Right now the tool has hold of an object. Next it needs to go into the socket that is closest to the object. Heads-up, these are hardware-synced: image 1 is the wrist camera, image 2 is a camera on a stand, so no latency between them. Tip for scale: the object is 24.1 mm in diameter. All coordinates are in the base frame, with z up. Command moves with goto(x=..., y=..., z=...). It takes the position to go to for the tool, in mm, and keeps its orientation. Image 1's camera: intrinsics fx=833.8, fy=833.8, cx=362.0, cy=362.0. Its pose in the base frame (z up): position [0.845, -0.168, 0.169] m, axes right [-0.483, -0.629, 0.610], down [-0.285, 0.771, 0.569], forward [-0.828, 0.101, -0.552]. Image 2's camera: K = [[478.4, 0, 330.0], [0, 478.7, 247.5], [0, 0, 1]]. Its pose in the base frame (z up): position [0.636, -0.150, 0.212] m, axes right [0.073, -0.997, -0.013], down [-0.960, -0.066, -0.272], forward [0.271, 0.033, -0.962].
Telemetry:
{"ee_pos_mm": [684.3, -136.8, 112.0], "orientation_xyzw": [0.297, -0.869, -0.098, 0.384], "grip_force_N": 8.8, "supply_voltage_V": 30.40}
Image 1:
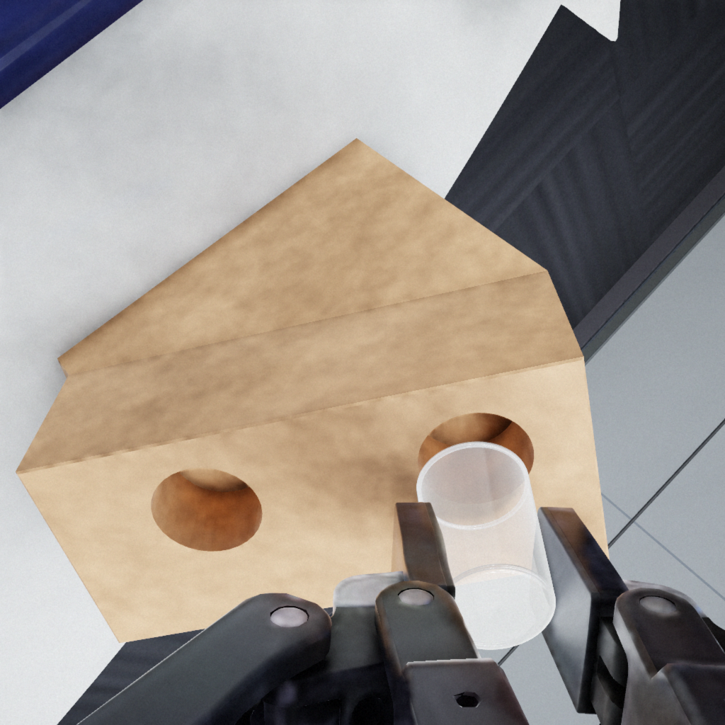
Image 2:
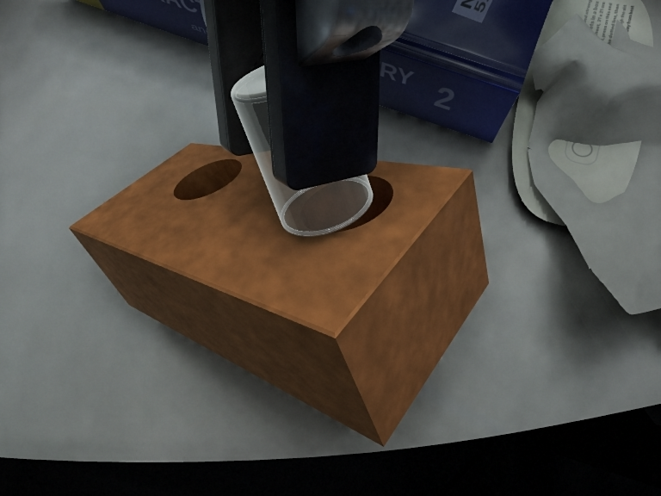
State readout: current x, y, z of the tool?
[684.3, -136.8, 112.0]
